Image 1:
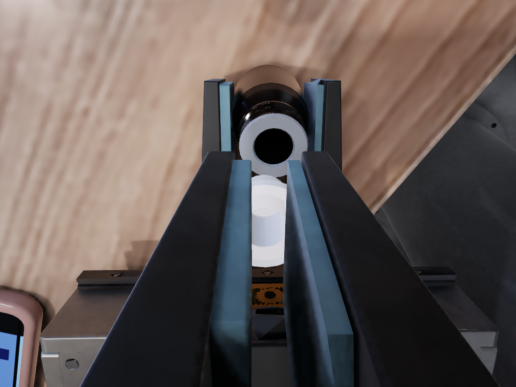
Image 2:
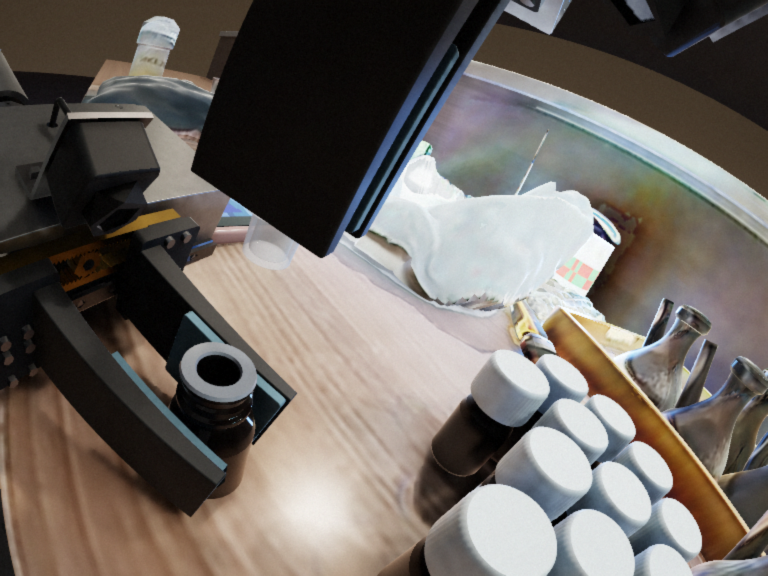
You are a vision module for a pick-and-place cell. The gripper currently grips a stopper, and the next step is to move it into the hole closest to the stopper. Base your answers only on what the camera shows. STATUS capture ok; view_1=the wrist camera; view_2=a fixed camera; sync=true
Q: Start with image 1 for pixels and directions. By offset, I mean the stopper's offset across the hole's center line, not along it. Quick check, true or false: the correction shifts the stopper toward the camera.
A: False
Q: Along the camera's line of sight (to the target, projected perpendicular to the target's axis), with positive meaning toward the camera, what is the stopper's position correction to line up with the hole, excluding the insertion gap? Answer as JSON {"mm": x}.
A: {"mm": -3.1}
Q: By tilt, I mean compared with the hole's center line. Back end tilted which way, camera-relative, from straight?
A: Toward the camera.
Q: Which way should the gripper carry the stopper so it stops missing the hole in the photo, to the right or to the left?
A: It should carry it to the right.
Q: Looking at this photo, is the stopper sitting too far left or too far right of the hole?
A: It's sitting too far left.
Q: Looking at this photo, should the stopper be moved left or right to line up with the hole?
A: It should be moved right.
